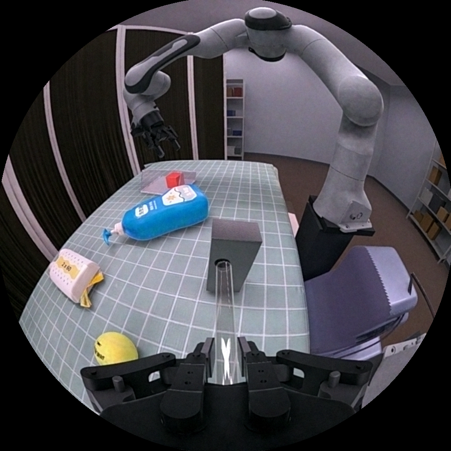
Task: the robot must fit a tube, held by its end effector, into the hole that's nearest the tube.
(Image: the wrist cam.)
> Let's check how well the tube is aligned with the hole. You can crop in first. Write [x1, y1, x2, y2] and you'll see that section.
[150, 250, 250, 350]
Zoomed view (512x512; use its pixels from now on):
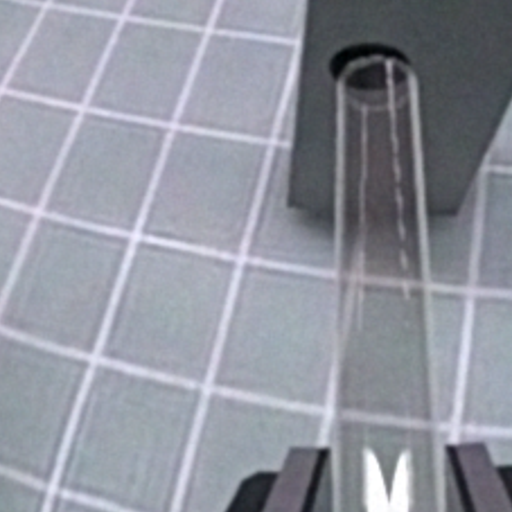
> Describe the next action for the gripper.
Swing the tube's rear end 7° further from the camera, pivoting on its leading end. Shift the tube 2 mm to the left. Then slide it straight in.
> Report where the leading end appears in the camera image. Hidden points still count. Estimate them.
(377, 83)
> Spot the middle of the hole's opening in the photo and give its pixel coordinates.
(369, 67)
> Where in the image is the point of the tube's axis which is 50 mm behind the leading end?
(382, 258)
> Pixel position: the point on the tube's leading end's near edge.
(377, 56)
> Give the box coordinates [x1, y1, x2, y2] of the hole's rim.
[328, 42, 410, 90]
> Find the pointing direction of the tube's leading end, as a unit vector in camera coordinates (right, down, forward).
[-0.03, -0.55, 0.84]
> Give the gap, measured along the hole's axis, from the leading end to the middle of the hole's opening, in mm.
5 mm
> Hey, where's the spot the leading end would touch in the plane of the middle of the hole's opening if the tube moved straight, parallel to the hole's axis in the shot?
(377, 68)
